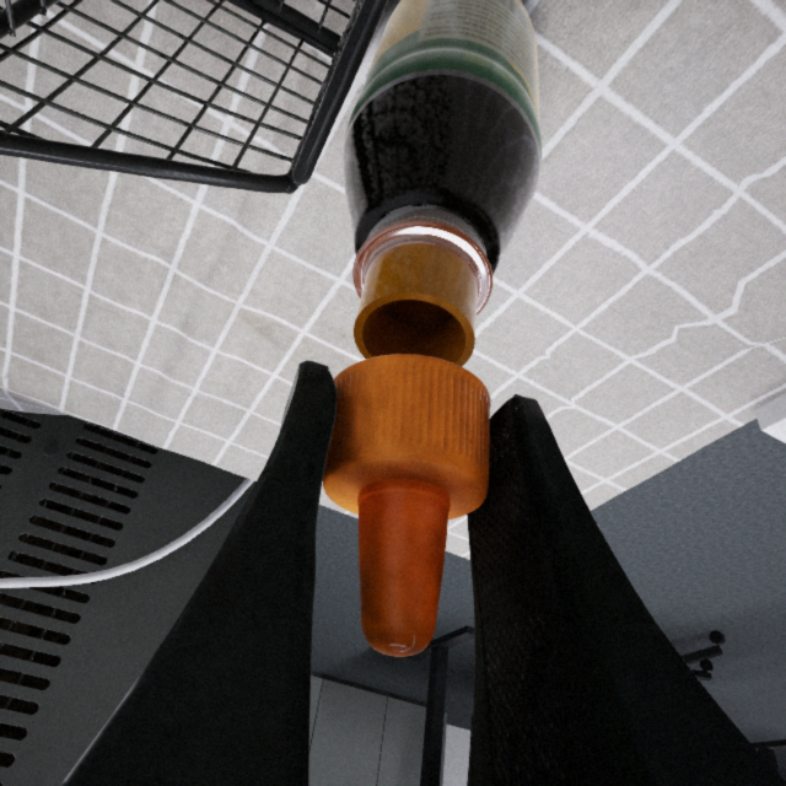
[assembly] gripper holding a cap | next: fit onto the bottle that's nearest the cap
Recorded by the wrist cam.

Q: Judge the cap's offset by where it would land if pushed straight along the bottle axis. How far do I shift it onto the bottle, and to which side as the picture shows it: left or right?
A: 0.9 mm to the left
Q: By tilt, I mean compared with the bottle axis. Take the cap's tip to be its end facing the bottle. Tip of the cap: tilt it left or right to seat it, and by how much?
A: Right by 4°
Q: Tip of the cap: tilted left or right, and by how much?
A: Left by 4°
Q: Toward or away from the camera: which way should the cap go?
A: Toward the camera
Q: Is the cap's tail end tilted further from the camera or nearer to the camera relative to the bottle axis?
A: Further
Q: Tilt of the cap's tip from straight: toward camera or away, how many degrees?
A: Toward, 7°
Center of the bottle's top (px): (413, 339)
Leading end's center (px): (408, 401)
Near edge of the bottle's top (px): (420, 292)
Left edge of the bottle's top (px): (352, 330)
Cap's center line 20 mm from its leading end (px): (403, 496)
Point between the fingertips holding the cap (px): (407, 409)
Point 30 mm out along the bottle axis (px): (394, 461)
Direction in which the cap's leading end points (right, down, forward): [0.06, -0.84, 0.54]
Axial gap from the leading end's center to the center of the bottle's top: 13.6 mm
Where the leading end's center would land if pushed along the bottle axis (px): (415, 351)
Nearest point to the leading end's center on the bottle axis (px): (405, 389)
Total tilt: 8°
